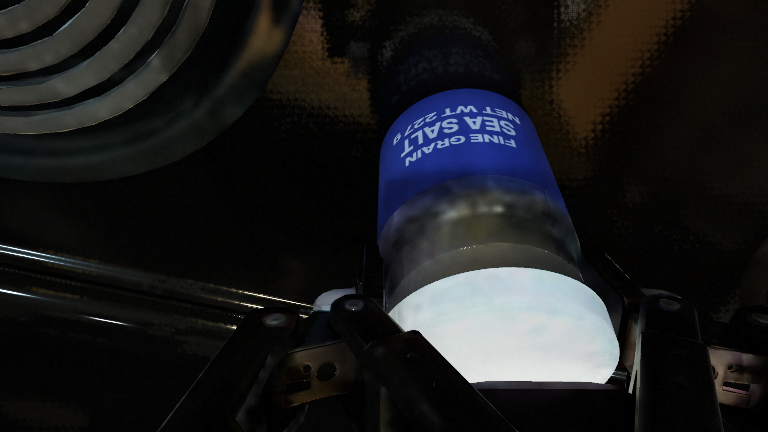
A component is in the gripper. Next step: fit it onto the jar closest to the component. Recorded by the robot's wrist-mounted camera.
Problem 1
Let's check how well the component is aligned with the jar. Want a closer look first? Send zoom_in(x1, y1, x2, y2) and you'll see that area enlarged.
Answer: zoom_in(290, 72, 650, 432)
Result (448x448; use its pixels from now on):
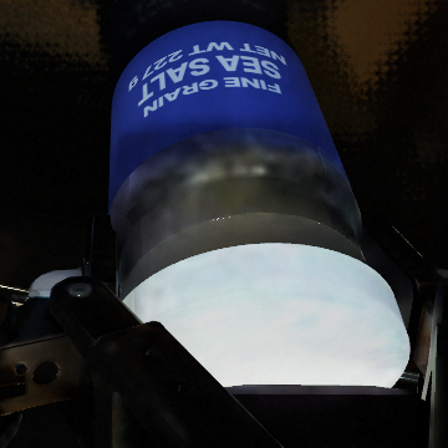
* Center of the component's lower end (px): x=249, y=331
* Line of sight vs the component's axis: 59°
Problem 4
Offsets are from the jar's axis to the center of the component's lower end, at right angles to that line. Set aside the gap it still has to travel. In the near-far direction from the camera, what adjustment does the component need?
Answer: Move it nearer the camera.
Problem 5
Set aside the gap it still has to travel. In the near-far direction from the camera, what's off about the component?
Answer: It's too far from the camera.
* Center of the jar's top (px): x=242, y=302
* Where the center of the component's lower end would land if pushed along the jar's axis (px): x=245, y=314
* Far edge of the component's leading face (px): x=261, y=395
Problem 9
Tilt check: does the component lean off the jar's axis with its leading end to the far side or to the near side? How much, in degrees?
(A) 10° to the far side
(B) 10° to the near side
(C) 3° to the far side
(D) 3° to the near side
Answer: D
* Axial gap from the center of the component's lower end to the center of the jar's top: 5 mm
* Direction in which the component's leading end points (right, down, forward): [-0.01, -0.70, 0.72]
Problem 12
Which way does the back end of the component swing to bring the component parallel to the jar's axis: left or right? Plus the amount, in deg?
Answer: 1° right
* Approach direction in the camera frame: [0.00, -0.66, 0.75]
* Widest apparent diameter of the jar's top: 251 px
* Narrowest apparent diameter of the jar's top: 153 px
